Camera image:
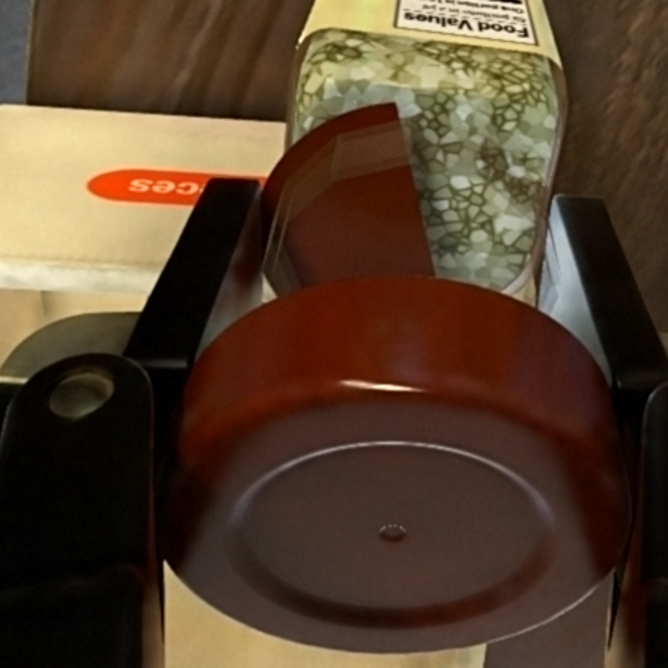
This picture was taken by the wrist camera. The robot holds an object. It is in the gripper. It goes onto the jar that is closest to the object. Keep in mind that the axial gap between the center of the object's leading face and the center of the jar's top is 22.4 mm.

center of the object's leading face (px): (398, 425)
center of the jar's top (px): (410, 285)
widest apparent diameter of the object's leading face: 431 px
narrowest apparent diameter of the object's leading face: 270 px
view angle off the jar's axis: 40°
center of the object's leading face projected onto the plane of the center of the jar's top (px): (406, 283)
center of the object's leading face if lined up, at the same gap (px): (402, 427)
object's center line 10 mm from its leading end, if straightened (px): (392, 512)

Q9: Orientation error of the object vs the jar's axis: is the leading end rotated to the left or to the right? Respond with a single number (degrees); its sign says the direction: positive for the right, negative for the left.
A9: -1

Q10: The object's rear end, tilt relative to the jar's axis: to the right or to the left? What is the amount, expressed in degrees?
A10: 1° right

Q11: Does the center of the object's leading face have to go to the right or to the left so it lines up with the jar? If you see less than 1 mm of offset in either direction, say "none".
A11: none

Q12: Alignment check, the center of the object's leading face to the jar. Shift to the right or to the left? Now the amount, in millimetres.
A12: 0 mm

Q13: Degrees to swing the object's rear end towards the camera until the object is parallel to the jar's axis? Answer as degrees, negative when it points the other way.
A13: 7

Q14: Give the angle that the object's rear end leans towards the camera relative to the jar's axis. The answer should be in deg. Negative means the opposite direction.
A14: -7
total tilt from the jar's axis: 7°
